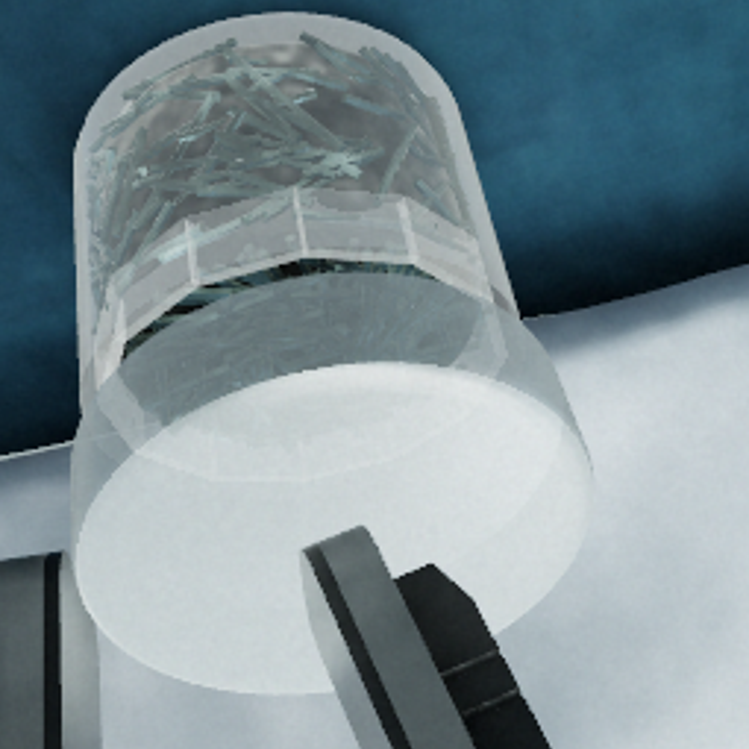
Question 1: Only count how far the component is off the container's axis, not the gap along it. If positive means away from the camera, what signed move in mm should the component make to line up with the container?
+1.8 mm
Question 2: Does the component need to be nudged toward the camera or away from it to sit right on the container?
Away from it
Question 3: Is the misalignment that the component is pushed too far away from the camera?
No
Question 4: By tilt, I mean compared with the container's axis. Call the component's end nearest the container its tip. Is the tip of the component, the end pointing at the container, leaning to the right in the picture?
No
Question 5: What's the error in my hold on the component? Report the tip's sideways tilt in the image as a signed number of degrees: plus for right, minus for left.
-2°
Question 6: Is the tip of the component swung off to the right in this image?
No.
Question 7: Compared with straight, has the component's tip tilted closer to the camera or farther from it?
Farther from the camera.
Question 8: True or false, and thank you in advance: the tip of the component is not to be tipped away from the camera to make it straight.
True
